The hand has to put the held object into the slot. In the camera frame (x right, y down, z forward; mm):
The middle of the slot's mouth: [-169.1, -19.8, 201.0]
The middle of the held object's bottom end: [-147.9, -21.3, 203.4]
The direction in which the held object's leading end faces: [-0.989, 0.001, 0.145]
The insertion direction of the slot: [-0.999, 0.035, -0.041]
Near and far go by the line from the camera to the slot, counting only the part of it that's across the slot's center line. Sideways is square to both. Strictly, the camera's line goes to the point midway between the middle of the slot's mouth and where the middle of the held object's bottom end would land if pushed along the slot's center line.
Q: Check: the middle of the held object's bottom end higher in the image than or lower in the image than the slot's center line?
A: higher
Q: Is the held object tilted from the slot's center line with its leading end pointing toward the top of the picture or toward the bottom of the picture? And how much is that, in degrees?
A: 1° up
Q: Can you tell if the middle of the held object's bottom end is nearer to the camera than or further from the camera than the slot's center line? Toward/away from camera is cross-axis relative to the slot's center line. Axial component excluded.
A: further
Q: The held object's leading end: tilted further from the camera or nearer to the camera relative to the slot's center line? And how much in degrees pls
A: 11° further
